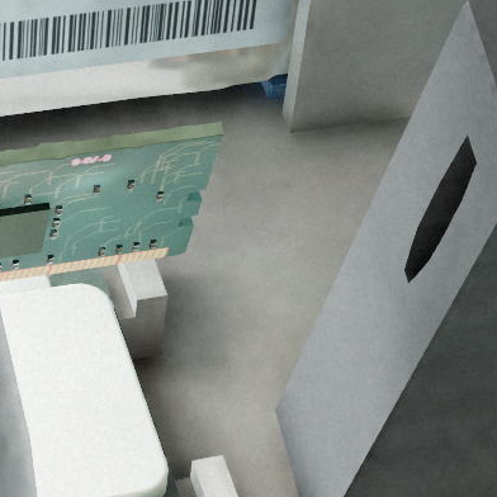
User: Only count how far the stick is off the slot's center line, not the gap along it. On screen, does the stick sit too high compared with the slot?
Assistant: Yes

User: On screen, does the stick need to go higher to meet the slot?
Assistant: No

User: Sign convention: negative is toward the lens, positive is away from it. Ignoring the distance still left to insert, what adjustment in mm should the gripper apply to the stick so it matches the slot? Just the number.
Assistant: -12.5
